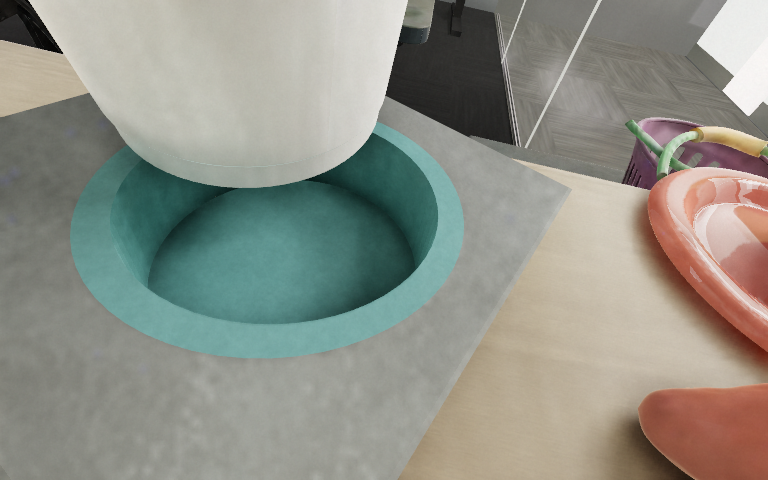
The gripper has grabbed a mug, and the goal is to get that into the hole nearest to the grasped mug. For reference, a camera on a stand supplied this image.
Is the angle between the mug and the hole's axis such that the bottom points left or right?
Right
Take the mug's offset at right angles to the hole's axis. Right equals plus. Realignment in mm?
6.5 mm
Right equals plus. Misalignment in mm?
-6.5 mm
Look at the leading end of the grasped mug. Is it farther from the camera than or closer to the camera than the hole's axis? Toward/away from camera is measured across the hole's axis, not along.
Farther
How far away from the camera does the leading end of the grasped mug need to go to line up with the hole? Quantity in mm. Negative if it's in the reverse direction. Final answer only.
-30.6
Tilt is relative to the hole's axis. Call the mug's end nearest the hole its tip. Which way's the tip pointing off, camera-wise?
Away from the camera.
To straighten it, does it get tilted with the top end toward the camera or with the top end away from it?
Top away
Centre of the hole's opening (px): [290, 191]
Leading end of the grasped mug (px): [255, 94]
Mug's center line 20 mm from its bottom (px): [244, 16]
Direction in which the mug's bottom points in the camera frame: [-0.15, 0.54, 0.83]
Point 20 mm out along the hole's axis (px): [287, 111]
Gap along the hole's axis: 6.9 mm
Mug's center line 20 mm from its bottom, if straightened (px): [247, 9]
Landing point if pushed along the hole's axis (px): [257, 118]
